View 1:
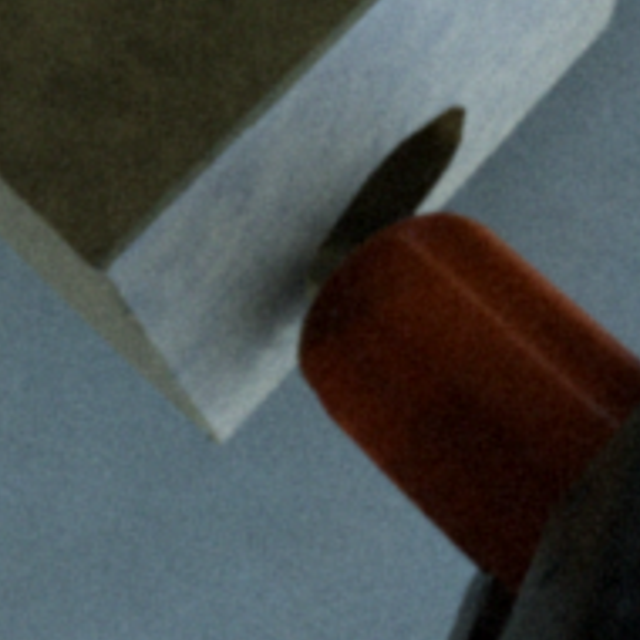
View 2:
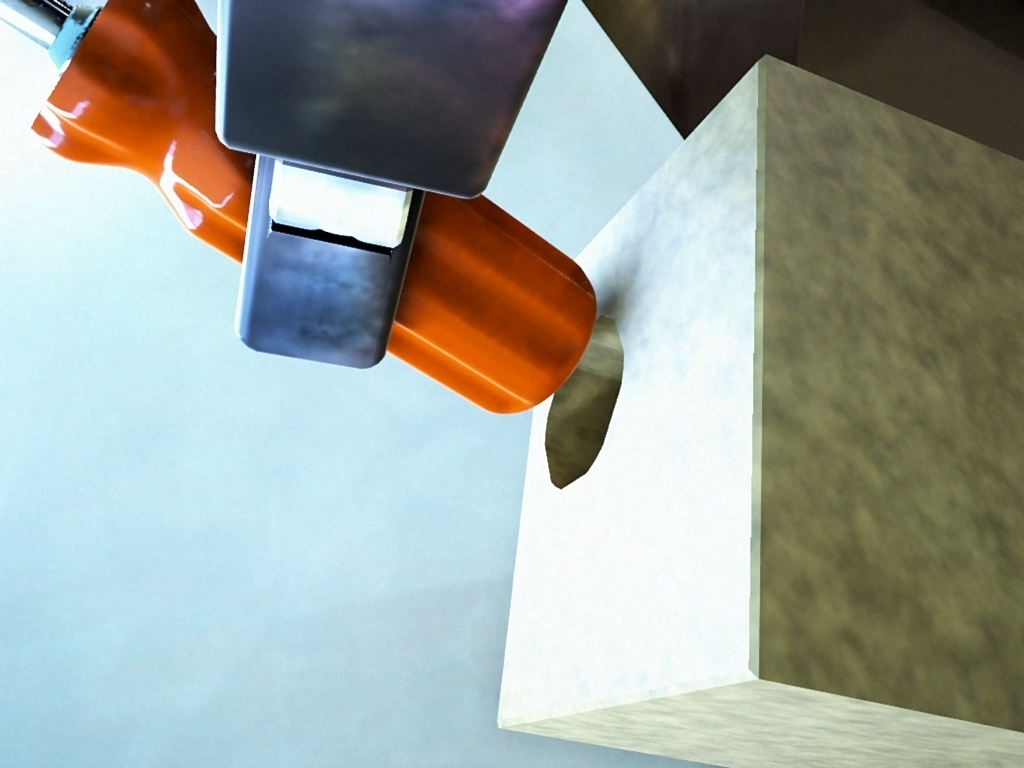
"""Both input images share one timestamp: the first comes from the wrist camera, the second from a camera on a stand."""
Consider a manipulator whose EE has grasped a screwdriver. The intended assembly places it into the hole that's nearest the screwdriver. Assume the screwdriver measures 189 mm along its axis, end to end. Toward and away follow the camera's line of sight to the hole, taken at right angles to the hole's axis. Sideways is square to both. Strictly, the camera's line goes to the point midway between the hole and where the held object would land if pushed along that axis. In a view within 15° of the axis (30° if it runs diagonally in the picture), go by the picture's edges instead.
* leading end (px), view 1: [377, 293]
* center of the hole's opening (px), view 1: [387, 205]
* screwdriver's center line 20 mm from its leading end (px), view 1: [488, 399]
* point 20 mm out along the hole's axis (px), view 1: [514, 308]
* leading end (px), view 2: [549, 349]
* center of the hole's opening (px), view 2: [581, 401]
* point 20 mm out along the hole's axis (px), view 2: [471, 370]
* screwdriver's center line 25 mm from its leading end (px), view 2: [436, 275]
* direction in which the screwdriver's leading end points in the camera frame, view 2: [0.75, 0.47, 0.47]
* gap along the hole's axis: 6 mm
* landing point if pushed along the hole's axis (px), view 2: [581, 359]
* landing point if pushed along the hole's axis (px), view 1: [339, 261]

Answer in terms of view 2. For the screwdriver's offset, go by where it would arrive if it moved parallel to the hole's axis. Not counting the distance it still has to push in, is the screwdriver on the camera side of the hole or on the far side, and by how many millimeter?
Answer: On the far side, 6 mm.

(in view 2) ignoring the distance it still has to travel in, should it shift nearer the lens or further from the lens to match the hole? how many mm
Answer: nearer the lens, 6 mm

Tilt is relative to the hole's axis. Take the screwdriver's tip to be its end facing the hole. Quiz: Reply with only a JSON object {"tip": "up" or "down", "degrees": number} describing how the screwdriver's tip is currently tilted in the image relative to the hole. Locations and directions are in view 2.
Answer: {"tip": "down", "degrees": 14.6}

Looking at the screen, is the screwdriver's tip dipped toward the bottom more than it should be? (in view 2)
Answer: Yes

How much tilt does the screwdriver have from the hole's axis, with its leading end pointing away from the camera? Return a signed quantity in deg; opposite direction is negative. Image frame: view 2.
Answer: 11.2

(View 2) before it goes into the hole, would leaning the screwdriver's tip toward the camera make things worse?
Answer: no
